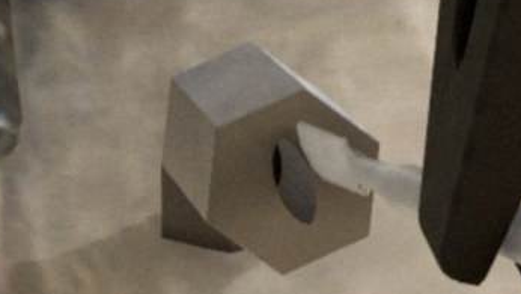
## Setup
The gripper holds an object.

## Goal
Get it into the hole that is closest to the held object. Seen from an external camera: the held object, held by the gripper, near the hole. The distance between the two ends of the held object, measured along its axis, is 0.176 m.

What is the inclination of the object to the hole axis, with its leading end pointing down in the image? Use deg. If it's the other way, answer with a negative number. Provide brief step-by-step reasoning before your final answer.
Leading end at [304, 147]
50 mm back along its center line: [398, 184]
If it were straight, that would be at [387, 226]
The difference has a component of 41.6 px up in the image
At about 11.42 px/mm, that's 41.6 / 11.42 = 3.6 mm
Its tail end leans asin(3.6 / 50) = 4° that way, so its leading end points down in the image
Final answer: 4
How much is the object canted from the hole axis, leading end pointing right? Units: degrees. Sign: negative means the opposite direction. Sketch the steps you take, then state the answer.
Leading end at [304, 147]
50 mm back along its center line: [398, 184]
If it were straight, that would be at [387, 226]
The difference has a component of 11.1 px right
At about 11.38 px/mm, that's 11.1 / 11.38 = 1.0 mm
Its tail end leans asin(1.0 / 50) = 1° that way, so its leading end points left
Final answer: -1
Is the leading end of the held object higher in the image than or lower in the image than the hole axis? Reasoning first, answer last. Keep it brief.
Leading end at [304, 147], hole at [294, 182]
Gap along the axis ≈ 0.2 mm
Pushed straight in, it lands at [304, 146]
Its miss has a component of 35.1 px up in the image
Scale that way ≈ 10.07 px/mm
Offset = 35.1 / 10.07 = 3.5 mm
Final answer: higher
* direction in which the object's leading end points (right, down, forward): [-0.18, -0.05, 0.98]
